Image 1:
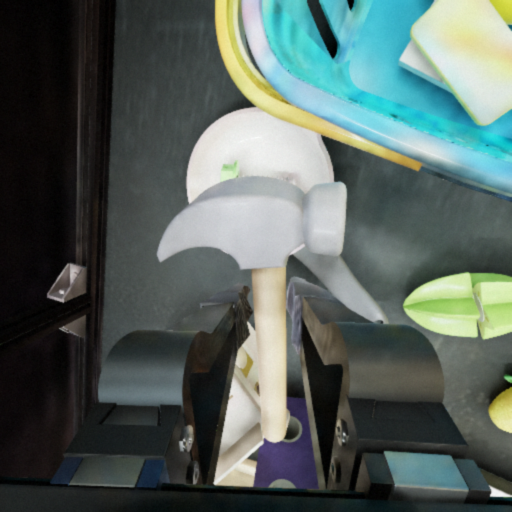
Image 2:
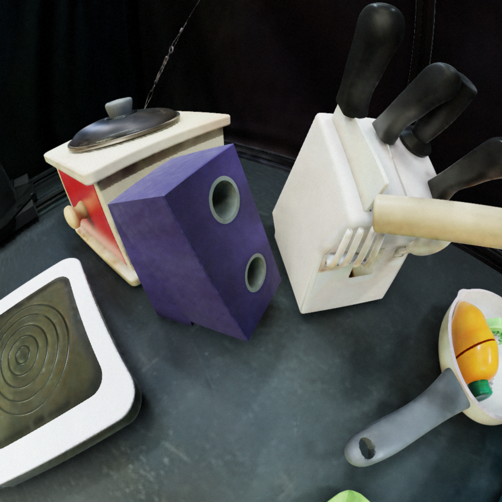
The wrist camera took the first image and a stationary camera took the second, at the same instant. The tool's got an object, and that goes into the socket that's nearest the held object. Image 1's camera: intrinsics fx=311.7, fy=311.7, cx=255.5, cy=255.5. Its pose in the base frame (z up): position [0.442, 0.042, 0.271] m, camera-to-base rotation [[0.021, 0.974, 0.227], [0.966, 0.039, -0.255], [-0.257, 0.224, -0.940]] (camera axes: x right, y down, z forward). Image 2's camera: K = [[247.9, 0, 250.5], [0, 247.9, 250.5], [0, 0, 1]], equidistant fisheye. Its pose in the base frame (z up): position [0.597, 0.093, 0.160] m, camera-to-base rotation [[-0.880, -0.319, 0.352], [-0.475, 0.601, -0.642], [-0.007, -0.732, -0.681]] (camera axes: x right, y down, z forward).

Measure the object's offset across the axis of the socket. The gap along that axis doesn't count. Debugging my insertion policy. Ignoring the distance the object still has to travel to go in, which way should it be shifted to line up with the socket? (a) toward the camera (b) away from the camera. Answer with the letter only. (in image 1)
a

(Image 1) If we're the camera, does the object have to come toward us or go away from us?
toward us

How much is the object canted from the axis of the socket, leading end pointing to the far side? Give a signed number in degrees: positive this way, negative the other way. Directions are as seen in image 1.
-0.2

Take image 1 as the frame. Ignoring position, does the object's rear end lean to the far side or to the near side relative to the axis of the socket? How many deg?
0.2 deg to the far side

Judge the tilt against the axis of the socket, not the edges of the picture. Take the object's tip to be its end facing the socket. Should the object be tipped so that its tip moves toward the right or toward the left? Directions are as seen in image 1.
Its tip should move toward the right.

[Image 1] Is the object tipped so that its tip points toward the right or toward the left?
Its tip points toward the left.
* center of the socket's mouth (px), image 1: (282, 497)
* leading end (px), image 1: (274, 431)
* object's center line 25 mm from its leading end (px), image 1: (273, 405)
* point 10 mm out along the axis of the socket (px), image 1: (281, 490)
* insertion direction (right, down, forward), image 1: [0.10, 0.86, 0.50]
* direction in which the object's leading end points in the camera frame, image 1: [0.06, 0.86, 0.50]
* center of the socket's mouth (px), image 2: (225, 199)
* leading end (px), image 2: (374, 213)
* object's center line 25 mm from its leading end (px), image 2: (437, 219)
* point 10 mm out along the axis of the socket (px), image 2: (242, 198)
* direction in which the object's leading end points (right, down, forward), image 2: [-0.82, -0.11, 0.56]
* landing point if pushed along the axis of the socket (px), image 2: (233, 211)
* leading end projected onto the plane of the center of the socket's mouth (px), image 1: (280, 484)
